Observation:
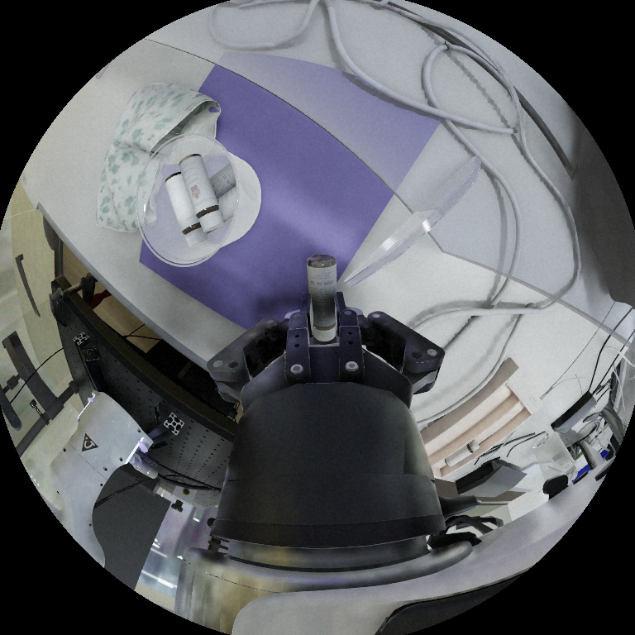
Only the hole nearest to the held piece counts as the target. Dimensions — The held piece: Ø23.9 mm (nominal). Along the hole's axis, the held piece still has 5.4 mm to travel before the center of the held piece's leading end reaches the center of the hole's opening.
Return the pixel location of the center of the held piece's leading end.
(324, 334)

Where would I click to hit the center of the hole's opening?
(324, 340)

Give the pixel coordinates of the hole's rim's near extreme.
(324, 347)

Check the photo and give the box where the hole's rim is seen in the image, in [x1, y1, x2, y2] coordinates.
[311, 333, 337, 347]

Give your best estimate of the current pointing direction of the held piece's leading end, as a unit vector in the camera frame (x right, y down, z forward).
[0.05, 0.83, 0.56]

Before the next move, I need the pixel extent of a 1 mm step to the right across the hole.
1.0

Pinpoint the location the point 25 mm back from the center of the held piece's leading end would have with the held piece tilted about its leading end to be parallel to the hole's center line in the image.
(323, 311)

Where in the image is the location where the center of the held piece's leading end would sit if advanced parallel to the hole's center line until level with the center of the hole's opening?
(324, 339)

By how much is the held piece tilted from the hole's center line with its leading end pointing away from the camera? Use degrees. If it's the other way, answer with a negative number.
+7.5

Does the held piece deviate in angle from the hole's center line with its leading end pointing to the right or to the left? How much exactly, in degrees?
0.3 degrees right
